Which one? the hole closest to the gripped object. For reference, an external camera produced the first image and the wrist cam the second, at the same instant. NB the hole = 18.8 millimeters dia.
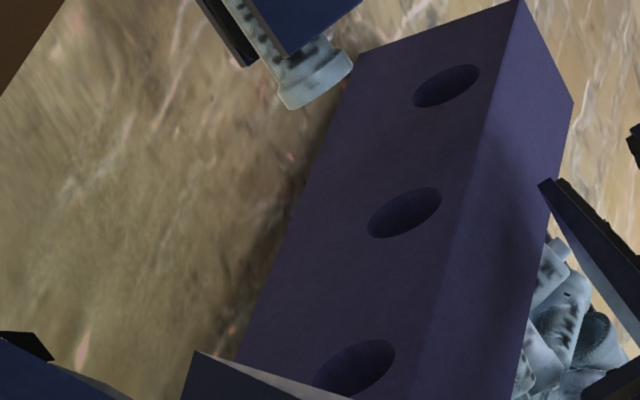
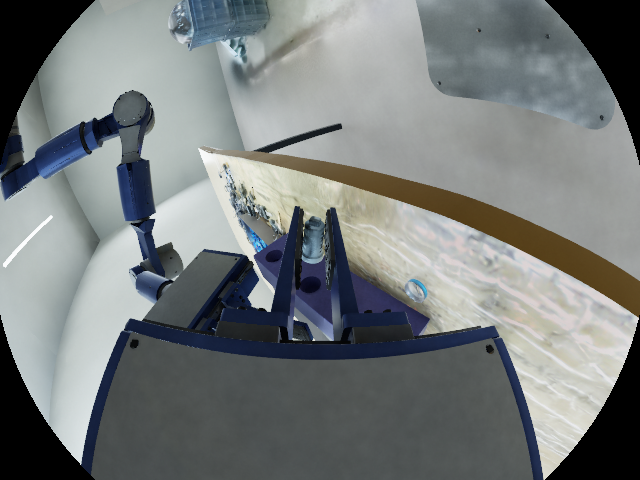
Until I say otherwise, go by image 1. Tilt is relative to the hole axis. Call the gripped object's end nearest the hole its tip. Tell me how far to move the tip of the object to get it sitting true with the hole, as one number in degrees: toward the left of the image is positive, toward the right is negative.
6°
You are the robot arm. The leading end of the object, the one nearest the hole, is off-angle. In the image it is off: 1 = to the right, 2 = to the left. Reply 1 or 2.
1
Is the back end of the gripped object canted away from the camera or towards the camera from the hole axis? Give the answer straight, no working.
Away
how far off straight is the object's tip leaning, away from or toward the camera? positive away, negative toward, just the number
-13°
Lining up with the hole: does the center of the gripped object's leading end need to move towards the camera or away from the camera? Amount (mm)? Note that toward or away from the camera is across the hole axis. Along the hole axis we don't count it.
7.1 mm towards
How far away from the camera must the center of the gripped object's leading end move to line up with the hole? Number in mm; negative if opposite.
-7.1
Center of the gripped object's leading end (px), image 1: (321, 88)
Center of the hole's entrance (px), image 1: (404, 212)
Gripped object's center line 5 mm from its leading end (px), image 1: (308, 69)
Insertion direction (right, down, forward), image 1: [0.45, 0.80, 0.41]
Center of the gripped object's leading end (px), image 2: (311, 255)
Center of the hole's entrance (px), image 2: (310, 284)
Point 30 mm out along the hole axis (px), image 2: (302, 259)
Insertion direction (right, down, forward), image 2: [0.16, 0.77, 0.62]
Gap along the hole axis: 33.1 mm
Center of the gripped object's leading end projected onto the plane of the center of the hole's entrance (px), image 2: (319, 283)
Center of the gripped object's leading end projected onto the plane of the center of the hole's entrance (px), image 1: (386, 206)
